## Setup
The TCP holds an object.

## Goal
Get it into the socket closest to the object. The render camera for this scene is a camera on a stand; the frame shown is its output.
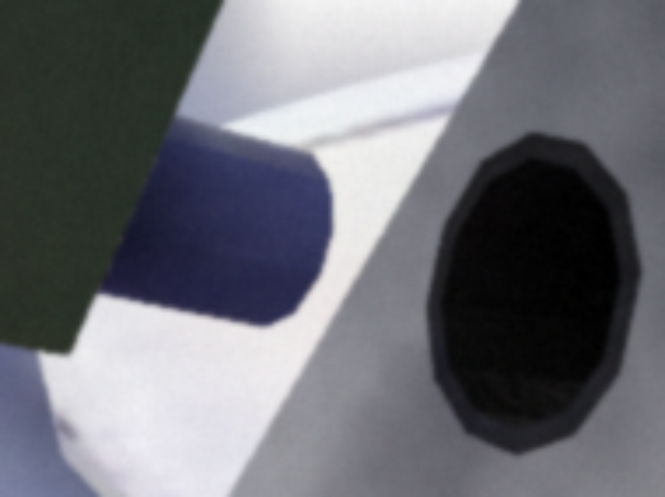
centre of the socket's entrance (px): (523, 292)
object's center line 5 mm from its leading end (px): (223, 225)
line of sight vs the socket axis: 54 degrees
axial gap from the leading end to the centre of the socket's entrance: 14.3 mm
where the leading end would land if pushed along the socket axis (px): (483, 267)
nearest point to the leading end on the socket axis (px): (322, 264)

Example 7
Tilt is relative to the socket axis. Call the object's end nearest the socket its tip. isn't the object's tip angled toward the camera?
no

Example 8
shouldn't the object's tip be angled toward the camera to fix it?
yes

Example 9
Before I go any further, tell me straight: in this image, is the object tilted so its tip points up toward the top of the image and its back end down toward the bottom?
No

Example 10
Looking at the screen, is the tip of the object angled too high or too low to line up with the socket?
Too low

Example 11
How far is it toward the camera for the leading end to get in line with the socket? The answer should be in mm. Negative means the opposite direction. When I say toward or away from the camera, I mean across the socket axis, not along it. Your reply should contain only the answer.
4.4

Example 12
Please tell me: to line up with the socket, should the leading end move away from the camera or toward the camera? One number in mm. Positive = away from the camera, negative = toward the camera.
-4.4
